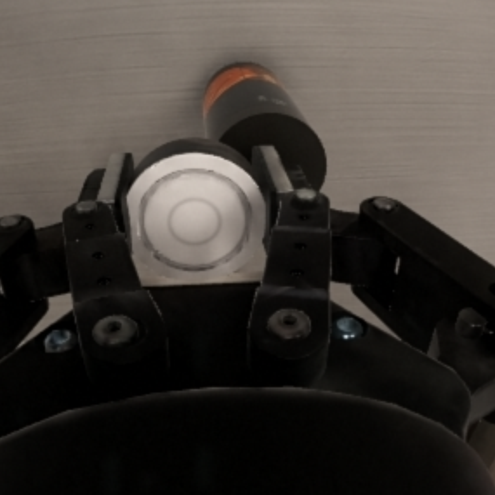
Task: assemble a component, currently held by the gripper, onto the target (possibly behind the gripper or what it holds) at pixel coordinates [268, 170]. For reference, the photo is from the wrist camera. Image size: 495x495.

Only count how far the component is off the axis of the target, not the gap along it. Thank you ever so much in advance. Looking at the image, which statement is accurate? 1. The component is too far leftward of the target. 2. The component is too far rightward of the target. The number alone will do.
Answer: 1

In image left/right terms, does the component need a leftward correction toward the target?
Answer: No

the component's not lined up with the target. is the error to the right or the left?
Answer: to the left
